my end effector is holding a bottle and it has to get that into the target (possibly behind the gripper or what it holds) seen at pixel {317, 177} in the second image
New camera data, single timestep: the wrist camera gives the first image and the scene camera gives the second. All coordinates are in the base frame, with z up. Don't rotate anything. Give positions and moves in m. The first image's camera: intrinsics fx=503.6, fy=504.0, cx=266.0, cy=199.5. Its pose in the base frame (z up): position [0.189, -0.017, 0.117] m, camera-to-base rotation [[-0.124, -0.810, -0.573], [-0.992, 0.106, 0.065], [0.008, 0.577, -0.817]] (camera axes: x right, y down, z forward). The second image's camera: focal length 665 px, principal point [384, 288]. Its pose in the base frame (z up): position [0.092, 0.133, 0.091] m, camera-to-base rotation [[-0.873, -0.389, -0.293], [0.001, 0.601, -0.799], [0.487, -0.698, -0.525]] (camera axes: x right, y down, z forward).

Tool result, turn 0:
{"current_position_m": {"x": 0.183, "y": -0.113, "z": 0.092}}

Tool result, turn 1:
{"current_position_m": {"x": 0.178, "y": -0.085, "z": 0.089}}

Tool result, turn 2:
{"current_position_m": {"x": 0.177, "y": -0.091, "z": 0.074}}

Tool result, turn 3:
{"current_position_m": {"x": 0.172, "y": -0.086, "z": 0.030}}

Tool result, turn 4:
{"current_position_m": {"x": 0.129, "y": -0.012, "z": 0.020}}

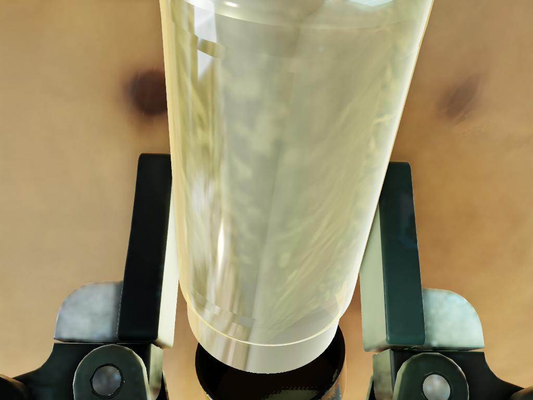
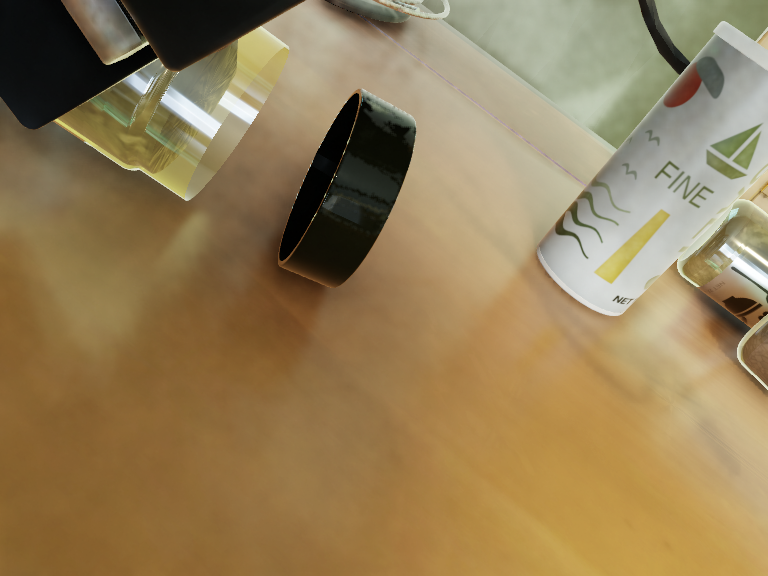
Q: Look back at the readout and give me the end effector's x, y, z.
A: {"x": 0.129, "y": -0.012, "z": 0.020}
